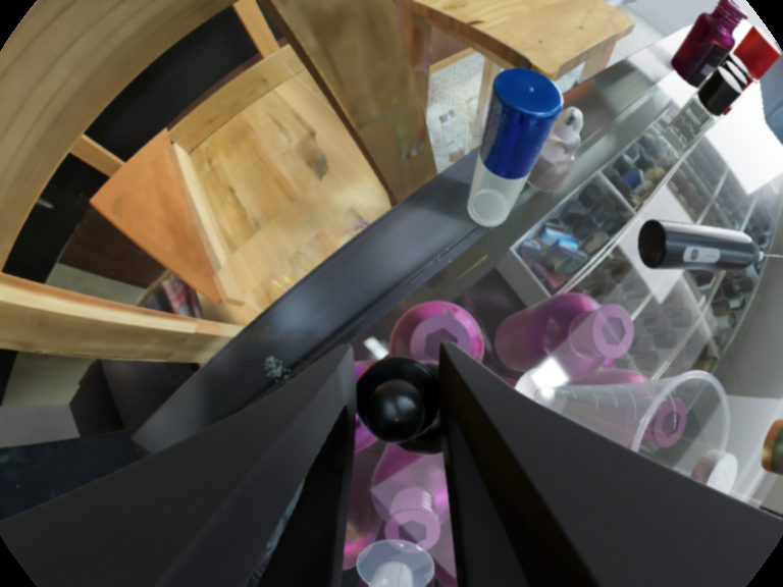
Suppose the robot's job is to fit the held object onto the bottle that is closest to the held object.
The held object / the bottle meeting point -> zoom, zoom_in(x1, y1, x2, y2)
zoom_in(310, 270, 500, 460)
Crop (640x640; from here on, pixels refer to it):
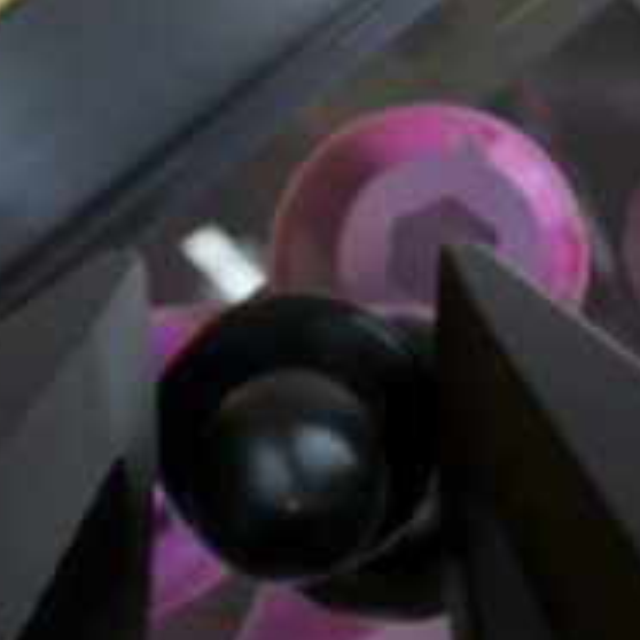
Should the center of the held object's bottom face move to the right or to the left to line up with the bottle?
right
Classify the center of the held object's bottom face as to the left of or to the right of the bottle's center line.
left
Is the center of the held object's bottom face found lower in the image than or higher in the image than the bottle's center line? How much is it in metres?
higher, 0.0102 m
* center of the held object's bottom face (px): [300, 416]
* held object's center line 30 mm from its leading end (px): [285, 488]
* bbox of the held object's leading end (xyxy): [171, 288, 430, 540]
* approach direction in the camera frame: [0.12, 0.18, 0.98]
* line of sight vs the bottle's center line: 14 deg
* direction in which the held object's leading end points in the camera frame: [0.05, 0.17, 0.98]
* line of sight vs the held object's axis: 8 deg
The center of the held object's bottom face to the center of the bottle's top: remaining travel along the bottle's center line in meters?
Hard to tell from nearly end-on: about 0.0020 to 0.0130 m. A side view would settle it.
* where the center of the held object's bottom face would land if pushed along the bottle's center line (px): [303, 411]
